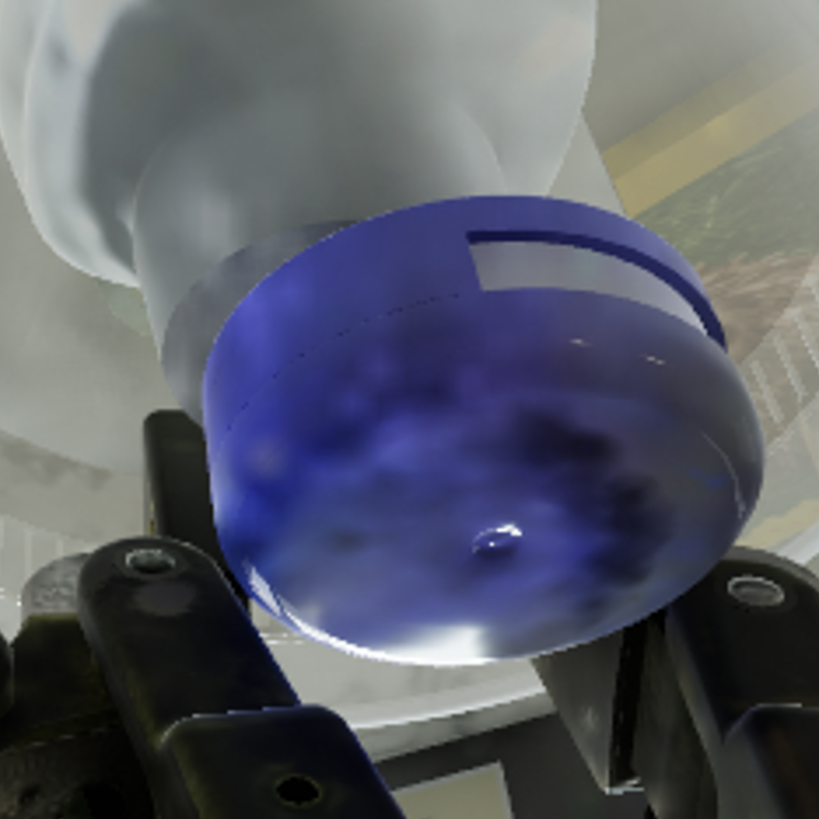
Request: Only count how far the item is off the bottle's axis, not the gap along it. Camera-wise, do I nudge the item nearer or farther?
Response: farther

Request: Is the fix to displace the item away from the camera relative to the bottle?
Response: Yes

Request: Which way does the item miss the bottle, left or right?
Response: right

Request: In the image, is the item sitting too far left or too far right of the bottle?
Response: Right
